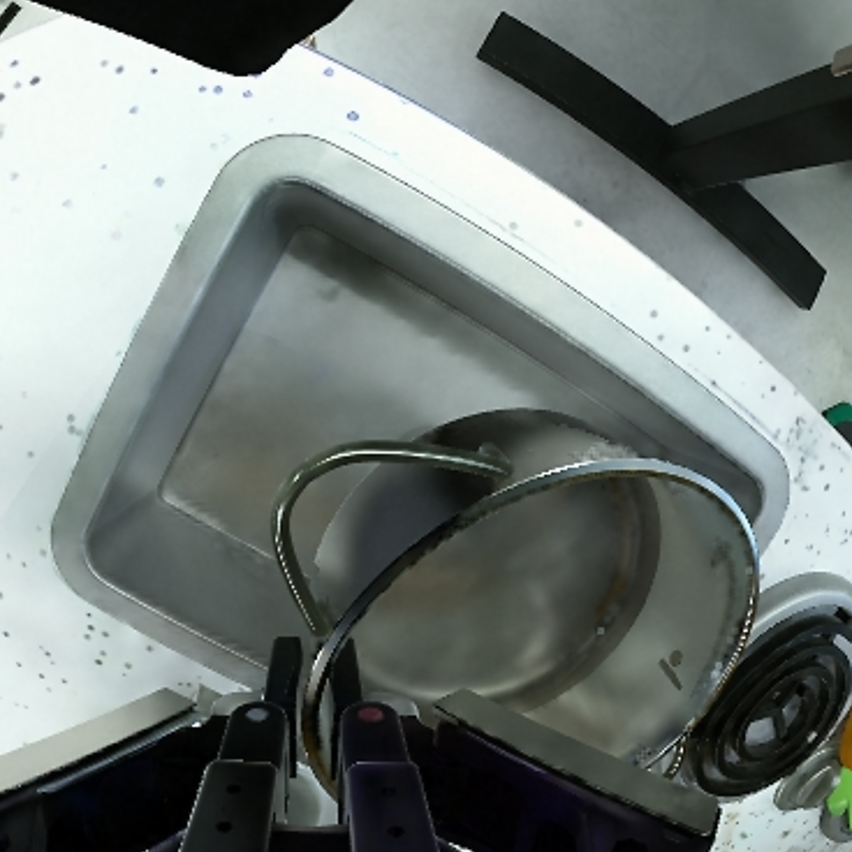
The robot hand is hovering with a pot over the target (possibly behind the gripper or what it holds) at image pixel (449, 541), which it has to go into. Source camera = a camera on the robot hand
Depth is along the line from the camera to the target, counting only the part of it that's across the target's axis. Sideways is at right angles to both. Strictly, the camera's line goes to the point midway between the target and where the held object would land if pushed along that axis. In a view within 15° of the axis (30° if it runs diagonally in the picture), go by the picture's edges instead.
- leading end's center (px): (485, 570)
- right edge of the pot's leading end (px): (619, 498)
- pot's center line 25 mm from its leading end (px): (511, 615)
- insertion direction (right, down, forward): [0.08, -0.22, 0.97]
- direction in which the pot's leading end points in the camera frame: [-0.04, -0.32, 0.95]
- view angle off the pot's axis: 39°
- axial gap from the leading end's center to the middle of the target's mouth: 13.7 mm
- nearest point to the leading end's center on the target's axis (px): (455, 558)
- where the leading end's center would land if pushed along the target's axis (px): (477, 553)
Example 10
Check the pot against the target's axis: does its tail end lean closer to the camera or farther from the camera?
farther
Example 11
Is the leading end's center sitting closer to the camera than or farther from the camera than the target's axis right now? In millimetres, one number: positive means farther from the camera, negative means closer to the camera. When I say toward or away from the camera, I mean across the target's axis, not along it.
8.8
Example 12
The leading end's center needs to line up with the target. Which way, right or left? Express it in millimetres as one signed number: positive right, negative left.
-7.6
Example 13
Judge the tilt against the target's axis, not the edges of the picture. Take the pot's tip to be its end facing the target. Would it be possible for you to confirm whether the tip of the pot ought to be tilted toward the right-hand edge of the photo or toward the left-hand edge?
It ought to be tilted toward the right-hand edge.
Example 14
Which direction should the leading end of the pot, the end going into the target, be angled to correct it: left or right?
right
